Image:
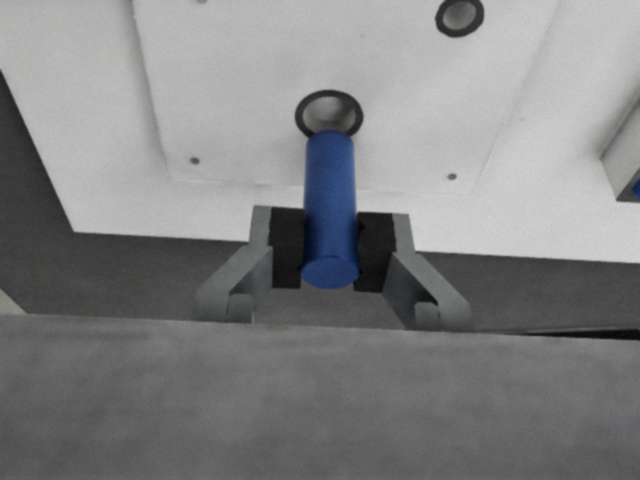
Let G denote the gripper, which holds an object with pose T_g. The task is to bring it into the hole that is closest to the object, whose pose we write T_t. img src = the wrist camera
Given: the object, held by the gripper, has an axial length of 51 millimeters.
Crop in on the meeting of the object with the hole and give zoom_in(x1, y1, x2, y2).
zoom_in(160, 70, 400, 310)
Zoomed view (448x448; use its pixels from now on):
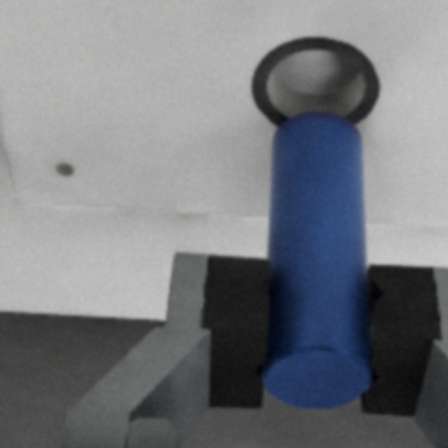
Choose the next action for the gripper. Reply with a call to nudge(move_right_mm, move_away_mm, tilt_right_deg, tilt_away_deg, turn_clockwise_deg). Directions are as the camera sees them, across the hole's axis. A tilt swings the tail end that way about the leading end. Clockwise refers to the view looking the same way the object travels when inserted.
nudge(-0.3, -9.9, 0, 1, 0)
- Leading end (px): [317, 144]
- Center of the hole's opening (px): [315, 89]
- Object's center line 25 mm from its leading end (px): [317, 250]
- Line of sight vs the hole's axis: 41 deg
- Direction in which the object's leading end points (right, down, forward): [0.01, -0.79, 0.62]
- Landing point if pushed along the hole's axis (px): [317, 132]
